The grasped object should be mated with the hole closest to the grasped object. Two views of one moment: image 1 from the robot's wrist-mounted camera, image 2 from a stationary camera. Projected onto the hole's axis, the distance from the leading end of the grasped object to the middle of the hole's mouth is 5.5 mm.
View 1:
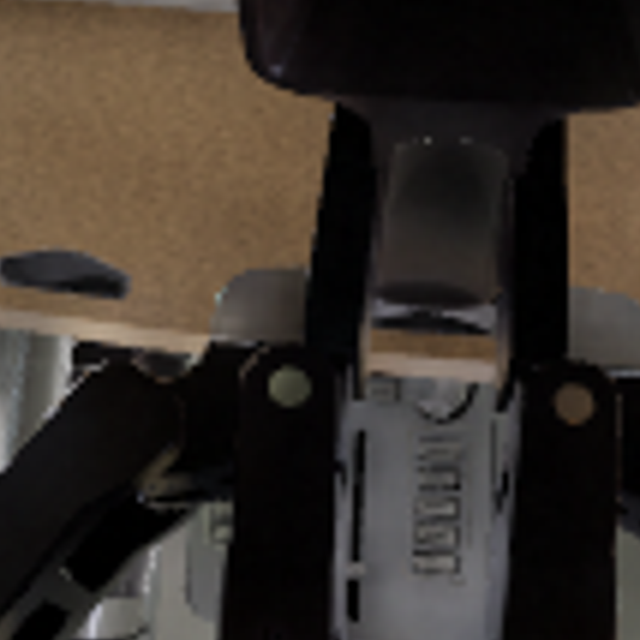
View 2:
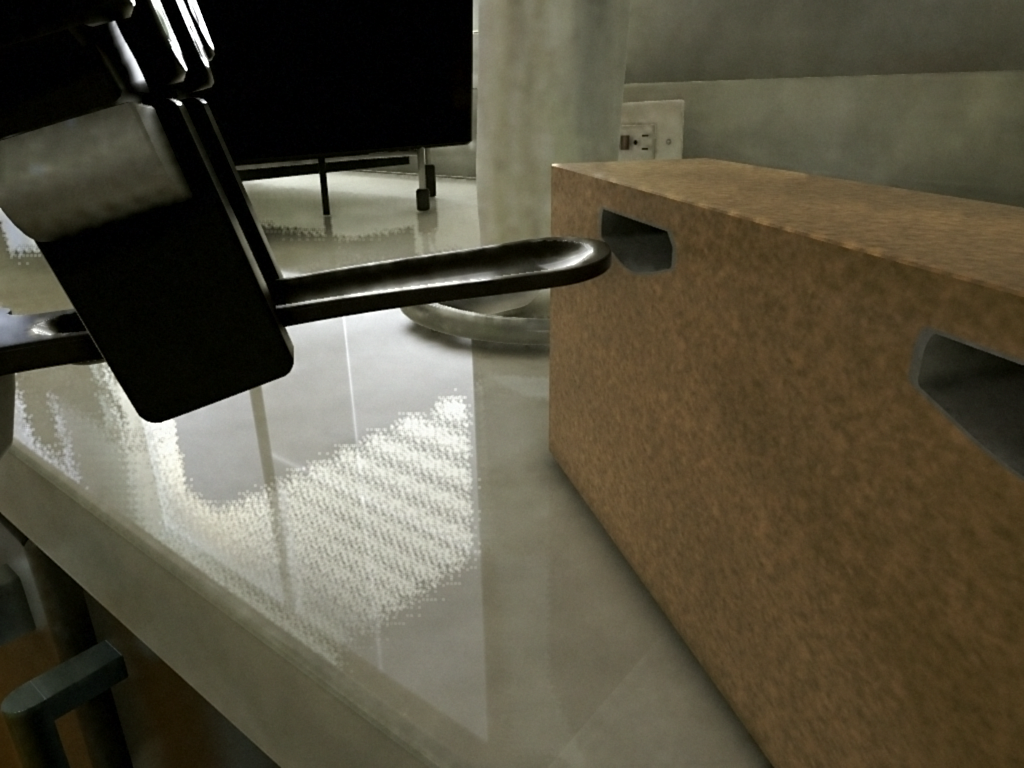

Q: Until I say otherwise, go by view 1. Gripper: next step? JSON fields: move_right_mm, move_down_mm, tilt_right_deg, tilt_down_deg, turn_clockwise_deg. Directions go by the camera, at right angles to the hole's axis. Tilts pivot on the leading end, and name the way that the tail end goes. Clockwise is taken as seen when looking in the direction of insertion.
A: {"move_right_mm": 1.0, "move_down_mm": 0.2, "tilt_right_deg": 0, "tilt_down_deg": 7, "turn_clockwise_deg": 0}
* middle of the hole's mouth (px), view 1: (430, 310)
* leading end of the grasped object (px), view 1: (425, 304)
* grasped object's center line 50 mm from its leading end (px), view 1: (432, 209)
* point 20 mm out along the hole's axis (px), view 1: (432, 292)
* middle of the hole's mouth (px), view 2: (632, 245)
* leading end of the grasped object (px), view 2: (605, 249)
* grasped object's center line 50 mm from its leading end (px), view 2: (308, 312)
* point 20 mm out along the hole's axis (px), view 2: (521, 253)
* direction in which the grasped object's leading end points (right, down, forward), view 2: [0.95, -0.23, 0.20]
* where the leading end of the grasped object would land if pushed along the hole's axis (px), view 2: (635, 247)
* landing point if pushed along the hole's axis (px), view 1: (425, 309)
